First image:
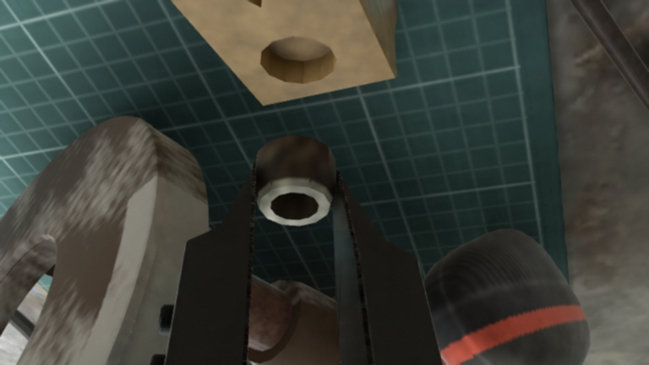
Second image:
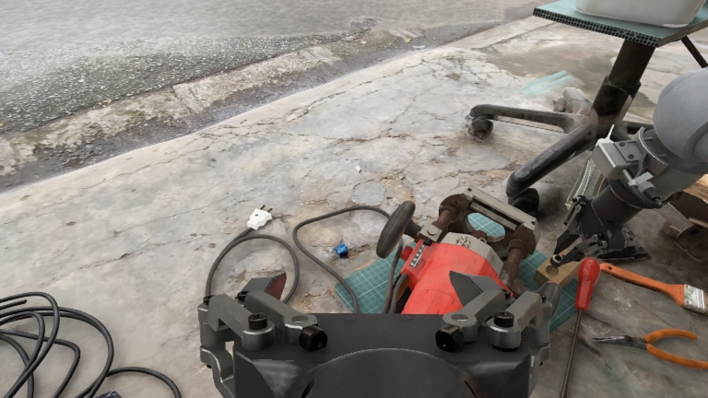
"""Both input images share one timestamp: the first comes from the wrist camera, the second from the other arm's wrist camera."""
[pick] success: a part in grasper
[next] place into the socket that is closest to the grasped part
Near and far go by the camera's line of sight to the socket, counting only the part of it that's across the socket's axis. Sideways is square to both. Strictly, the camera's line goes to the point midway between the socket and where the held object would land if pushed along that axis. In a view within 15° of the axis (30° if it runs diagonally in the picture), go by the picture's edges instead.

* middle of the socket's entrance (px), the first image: (298, 61)
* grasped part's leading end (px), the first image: (295, 161)
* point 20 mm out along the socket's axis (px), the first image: (296, 127)
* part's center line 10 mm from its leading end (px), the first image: (294, 195)
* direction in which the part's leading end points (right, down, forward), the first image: [-0.01, -0.80, 0.60]
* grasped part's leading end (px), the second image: (555, 262)
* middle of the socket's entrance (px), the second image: (552, 270)
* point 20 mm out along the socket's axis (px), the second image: (553, 265)
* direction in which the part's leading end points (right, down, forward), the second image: [0.10, 0.62, 0.78]
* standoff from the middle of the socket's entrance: 31 mm
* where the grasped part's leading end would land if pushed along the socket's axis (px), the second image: (553, 269)
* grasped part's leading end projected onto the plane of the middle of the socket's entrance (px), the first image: (299, 54)
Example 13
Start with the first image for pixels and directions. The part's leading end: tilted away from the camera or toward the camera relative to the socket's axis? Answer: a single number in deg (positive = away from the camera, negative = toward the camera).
12
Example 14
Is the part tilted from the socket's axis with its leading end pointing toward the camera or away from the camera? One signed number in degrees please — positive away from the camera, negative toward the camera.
12
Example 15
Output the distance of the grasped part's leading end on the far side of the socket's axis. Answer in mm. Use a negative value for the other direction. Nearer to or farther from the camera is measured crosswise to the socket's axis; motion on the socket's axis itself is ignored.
-3
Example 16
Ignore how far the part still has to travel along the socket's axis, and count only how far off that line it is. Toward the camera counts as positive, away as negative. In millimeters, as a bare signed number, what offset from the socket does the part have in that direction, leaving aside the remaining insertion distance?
3
